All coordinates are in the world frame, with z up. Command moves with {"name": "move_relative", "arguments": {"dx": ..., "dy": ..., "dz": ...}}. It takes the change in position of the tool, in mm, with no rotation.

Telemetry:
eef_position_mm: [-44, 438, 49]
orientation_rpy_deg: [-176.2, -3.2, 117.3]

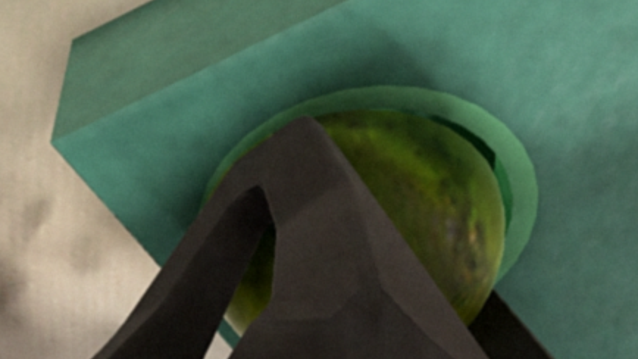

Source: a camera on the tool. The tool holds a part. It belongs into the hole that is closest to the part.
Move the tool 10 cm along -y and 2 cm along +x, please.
{"name": "move_relative", "arguments": {"dx": 20, "dy": -100, "dz": 0}}
